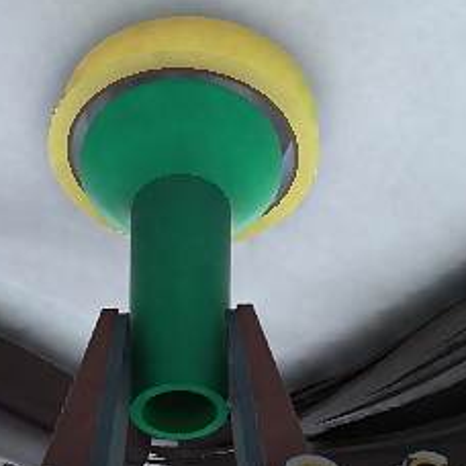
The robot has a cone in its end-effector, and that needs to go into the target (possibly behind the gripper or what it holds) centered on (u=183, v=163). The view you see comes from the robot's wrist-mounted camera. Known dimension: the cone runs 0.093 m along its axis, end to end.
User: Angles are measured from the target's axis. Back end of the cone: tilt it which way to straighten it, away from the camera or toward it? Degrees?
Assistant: Away from the camera, 5°
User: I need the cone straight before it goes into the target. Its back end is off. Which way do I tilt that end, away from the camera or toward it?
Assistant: Away from the camera.
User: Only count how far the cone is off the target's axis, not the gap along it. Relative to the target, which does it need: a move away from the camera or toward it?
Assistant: away
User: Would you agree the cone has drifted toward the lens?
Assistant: Yes
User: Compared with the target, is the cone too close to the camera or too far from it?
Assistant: Too close
